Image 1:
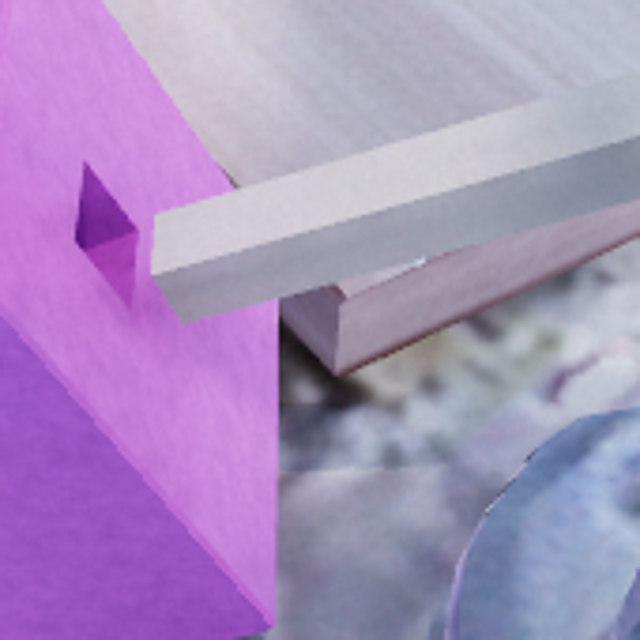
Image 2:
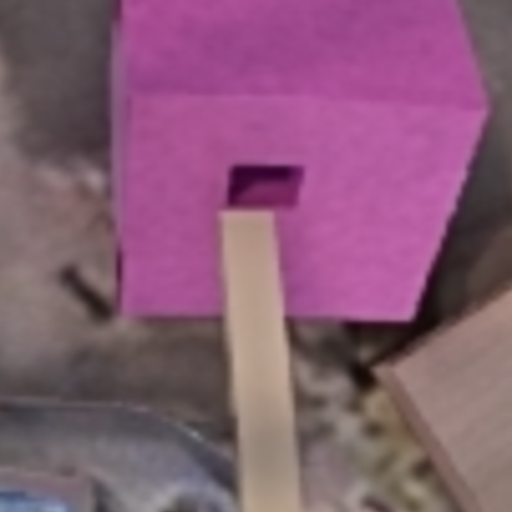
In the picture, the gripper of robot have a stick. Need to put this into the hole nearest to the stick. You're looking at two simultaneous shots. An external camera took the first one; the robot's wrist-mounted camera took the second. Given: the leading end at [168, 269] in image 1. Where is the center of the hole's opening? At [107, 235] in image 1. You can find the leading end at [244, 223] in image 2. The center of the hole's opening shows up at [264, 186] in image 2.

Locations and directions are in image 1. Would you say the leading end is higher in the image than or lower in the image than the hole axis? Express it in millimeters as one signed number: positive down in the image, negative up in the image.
+5

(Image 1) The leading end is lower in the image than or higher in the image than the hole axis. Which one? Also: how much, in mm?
lower, 5 mm
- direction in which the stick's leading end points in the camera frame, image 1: [-0.91, 0.26, 0.33]

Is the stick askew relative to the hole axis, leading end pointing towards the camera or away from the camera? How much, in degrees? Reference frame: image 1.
towards, 3.8°

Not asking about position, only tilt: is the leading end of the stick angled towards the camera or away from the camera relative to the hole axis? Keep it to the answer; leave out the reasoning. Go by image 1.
towards

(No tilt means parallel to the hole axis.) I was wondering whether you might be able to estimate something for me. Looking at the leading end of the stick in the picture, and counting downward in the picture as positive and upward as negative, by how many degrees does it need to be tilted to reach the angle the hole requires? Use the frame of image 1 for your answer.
+4.2°

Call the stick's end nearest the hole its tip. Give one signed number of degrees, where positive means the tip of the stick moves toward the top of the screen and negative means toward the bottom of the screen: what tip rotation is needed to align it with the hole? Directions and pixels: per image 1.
-4.2
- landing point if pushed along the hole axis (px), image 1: [126, 285]
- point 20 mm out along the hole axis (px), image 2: [277, 284]
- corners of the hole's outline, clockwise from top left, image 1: [84, 159], [138, 230], [131, 312], [74, 240]
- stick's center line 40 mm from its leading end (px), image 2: [264, 450]
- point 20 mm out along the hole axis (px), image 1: [299, 161]
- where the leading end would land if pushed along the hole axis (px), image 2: [241, 202]
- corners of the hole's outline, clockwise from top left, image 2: [231, 163], [305, 166], [296, 208], [225, 206]
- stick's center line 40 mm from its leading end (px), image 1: [595, 147]

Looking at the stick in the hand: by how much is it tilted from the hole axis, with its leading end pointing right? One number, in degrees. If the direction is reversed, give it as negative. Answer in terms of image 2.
+0.7
